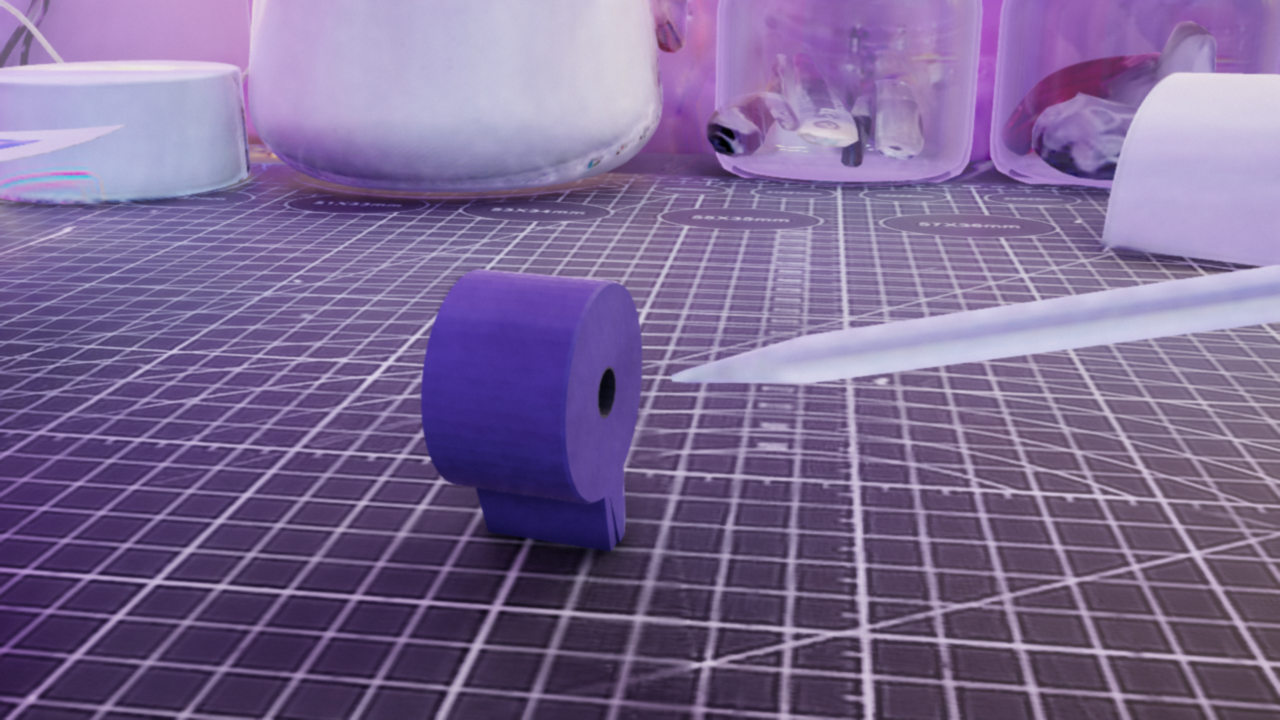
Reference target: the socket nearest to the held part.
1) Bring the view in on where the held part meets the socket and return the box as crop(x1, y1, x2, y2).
crop(510, 200, 840, 530)
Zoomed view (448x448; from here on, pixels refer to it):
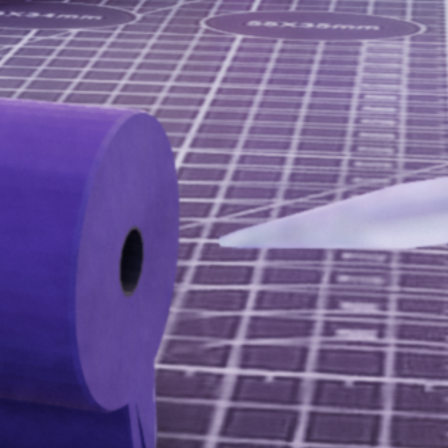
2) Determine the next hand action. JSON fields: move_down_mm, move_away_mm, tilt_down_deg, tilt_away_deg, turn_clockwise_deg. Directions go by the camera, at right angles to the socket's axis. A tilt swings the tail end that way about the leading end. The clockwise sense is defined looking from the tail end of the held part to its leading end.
{"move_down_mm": 3.0, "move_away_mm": 3.6, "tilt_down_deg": 13, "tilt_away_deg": 6, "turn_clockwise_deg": 0}
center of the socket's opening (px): (131, 261)
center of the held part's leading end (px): (220, 241)
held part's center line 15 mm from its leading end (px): (363, 222)
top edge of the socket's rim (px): (135, 228)
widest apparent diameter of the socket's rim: 64 px
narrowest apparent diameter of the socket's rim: 21 px
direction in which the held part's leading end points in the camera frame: [-0.91, 0.13, 0.39]
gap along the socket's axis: 10.4 mm
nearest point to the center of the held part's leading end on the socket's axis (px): (227, 272)
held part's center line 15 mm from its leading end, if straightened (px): (366, 257)
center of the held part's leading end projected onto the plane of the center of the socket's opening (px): (123, 231)
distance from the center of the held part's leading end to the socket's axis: 4.7 mm
